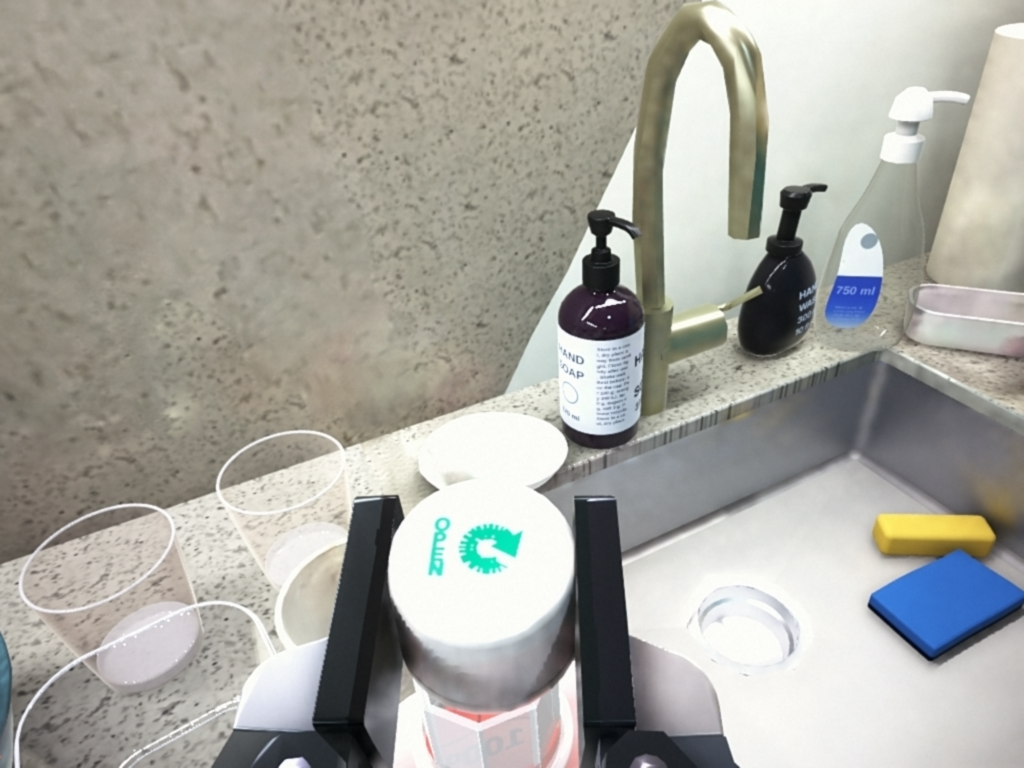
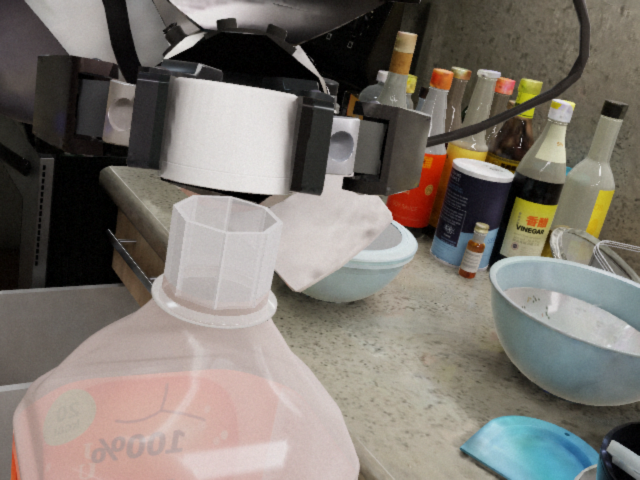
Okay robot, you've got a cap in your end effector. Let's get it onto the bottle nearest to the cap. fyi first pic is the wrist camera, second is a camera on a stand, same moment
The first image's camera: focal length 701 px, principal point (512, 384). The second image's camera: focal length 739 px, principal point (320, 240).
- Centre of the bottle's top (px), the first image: (483, 659)
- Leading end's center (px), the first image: (490, 621)
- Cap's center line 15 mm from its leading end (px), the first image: (485, 580)
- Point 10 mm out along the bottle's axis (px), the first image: (478, 625)
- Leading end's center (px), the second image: (225, 183)
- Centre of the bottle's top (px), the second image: (228, 213)
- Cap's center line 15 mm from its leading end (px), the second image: (233, 121)
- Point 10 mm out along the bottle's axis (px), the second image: (234, 175)
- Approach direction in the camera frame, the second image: [-0.19, 0.91, 0.35]
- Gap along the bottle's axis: 8 mm
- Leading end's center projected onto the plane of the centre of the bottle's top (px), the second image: (220, 215)
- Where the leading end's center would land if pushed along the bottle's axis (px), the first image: (493, 649)
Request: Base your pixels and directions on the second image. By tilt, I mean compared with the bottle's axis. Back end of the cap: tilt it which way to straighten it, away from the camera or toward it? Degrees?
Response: Toward the camera, 12.2°
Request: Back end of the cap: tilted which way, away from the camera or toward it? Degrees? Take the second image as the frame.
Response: Away from the camera, 12.2°
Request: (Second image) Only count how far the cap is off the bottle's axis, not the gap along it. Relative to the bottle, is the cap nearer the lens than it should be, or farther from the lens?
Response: Nearer
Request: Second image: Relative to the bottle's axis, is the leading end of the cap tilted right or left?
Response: Right
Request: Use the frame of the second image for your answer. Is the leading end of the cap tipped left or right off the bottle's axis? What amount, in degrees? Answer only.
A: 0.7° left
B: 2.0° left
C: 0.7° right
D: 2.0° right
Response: D
